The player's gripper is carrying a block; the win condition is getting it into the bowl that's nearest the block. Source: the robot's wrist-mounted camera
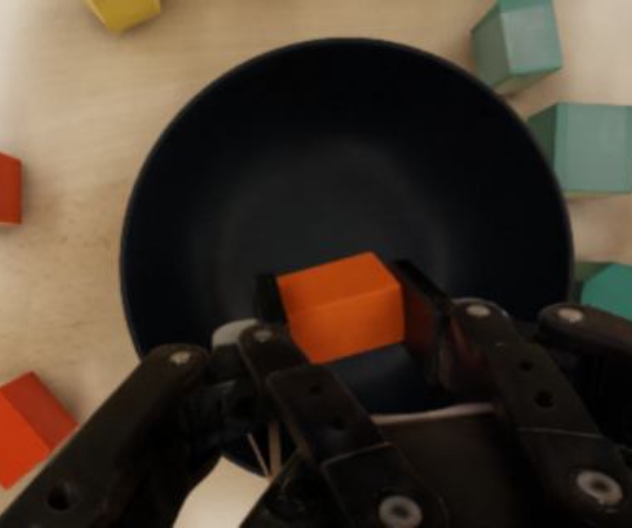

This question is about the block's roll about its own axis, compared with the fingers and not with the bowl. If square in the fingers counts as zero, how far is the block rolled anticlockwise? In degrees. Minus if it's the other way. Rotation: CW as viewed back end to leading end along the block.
11
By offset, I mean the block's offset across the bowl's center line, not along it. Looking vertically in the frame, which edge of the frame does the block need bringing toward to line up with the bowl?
The top edge
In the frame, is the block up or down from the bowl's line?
It's down from the line in the frame.
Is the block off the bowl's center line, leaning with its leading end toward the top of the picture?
Yes
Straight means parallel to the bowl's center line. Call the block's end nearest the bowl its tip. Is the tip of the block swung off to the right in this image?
No.
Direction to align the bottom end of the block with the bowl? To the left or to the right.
Right
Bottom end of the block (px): (323,291)
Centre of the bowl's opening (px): (347,267)
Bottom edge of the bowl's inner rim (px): (346,488)
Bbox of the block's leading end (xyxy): [262, 250, 381, 331]
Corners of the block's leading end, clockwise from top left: (262,280), (371,250), (381,301), (276,331)
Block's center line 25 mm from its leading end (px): (340,323)
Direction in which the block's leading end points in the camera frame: [-0.10, -0.33, 0.94]
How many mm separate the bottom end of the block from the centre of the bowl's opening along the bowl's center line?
Hard to tell when looking along the axis: roughly 9 to 29 mm. A look from the side would help.
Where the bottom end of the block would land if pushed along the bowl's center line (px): (317,287)
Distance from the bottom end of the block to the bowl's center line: 13.3 mm
